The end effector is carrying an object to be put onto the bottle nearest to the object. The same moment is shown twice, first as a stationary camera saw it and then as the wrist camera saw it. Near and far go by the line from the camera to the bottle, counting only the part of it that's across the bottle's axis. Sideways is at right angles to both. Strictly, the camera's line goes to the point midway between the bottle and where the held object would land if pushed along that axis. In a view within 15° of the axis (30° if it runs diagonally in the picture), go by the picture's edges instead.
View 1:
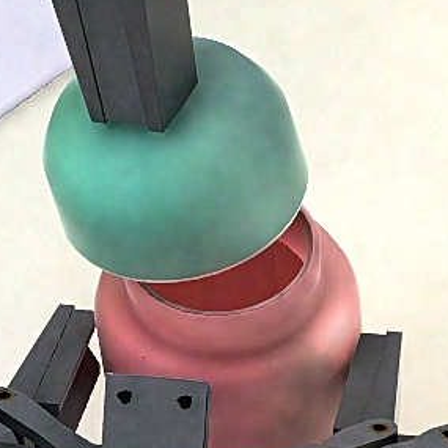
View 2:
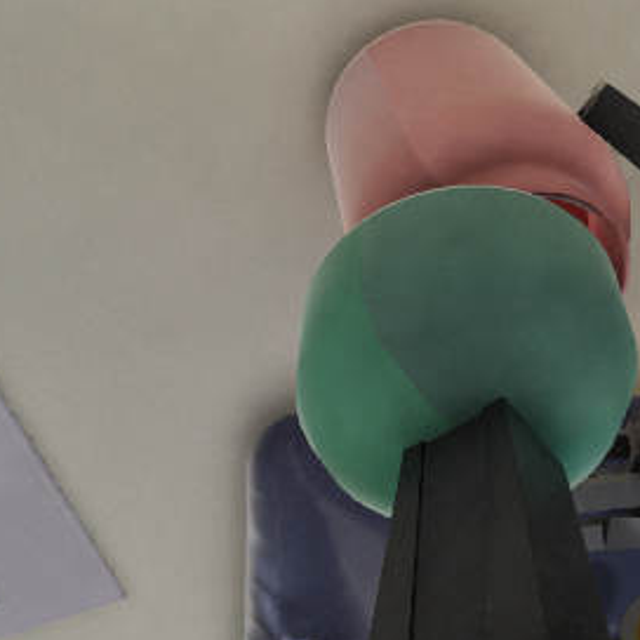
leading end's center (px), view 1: (185, 194)
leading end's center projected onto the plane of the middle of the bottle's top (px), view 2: (455, 302)
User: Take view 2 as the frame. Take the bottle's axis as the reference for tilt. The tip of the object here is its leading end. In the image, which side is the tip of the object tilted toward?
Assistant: Right
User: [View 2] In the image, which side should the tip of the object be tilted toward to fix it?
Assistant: Left
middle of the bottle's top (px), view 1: (219, 244)
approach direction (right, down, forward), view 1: [0.08, 0.63, 0.77]
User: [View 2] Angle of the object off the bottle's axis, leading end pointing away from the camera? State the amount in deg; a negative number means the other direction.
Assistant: -2
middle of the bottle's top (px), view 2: (522, 290)
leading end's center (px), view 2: (460, 316)
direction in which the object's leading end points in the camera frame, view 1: [0.23, 0.67, 0.70]
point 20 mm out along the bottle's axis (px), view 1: (214, 197)
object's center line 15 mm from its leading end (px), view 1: (172, 158)
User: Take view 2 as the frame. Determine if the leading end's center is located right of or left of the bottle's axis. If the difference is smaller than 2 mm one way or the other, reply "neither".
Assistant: left
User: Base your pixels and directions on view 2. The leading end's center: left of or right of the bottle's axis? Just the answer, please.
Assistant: left
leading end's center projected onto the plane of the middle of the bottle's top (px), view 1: (186, 209)
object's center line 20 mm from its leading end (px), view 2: (467, 374)
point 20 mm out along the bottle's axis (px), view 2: (547, 336)
